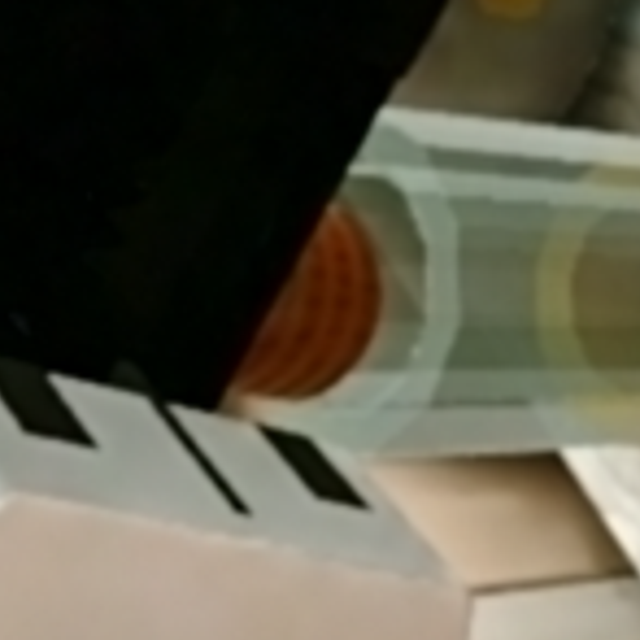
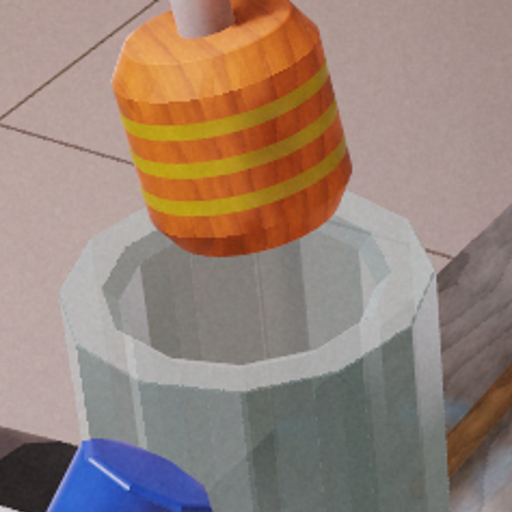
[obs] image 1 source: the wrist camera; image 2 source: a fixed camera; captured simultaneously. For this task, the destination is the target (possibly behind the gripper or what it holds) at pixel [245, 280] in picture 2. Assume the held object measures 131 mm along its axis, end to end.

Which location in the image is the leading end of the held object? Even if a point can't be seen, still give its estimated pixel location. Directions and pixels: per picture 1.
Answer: [317, 305]
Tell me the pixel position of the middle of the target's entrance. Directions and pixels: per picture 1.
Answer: [338, 285]
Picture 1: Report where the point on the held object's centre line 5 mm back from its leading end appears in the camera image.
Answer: [292, 299]
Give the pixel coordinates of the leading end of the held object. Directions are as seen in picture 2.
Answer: [257, 218]
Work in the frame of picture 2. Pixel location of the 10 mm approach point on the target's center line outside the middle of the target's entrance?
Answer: [238, 213]
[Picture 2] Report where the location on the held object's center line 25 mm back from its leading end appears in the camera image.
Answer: [208, 33]
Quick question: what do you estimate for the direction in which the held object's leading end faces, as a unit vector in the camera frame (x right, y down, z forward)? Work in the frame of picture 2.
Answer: [0.25, 0.86, 0.45]
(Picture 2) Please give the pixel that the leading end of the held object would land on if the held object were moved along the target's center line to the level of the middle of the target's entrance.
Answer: [262, 261]
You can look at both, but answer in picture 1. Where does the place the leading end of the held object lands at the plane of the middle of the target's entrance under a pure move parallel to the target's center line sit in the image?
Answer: [355, 306]
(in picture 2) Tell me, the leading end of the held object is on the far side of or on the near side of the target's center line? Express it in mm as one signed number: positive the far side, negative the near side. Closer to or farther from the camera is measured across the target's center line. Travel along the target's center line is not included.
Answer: 3.9
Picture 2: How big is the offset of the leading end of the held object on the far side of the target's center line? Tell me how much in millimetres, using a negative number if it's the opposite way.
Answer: 3.9
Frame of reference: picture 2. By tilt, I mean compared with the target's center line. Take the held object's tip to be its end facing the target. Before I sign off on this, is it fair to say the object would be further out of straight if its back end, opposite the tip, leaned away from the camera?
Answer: Yes
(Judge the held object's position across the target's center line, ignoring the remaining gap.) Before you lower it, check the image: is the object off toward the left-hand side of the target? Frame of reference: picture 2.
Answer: No
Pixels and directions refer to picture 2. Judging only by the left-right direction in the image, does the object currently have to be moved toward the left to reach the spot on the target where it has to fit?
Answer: Yes
